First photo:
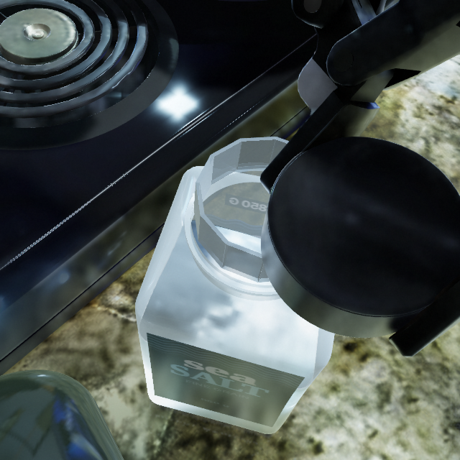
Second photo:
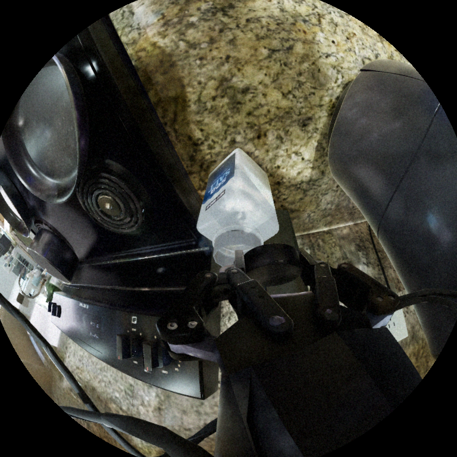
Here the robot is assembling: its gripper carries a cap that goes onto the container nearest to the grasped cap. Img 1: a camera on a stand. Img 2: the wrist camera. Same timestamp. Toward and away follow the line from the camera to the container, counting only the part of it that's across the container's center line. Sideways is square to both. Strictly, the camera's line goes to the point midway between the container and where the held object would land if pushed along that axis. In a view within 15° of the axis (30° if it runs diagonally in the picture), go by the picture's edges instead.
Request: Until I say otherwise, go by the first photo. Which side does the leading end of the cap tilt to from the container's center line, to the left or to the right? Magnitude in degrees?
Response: right, 2°
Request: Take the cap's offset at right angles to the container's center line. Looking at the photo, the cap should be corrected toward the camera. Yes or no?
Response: No
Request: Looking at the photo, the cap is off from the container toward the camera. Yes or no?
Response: Yes
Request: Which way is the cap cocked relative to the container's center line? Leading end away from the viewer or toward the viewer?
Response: away
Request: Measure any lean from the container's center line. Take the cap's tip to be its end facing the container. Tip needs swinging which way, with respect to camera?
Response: Toward the camera.
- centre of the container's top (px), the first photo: (271, 193)
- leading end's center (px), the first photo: (352, 248)
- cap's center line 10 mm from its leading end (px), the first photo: (361, 232)
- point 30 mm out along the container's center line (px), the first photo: (288, 130)
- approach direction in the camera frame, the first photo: [-0.09, 0.52, 0.85]
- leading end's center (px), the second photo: (270, 258)
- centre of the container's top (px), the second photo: (237, 258)
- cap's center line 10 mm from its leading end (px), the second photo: (271, 268)
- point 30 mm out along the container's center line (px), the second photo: (237, 286)
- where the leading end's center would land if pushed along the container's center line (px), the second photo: (269, 254)
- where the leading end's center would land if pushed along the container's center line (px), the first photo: (347, 257)
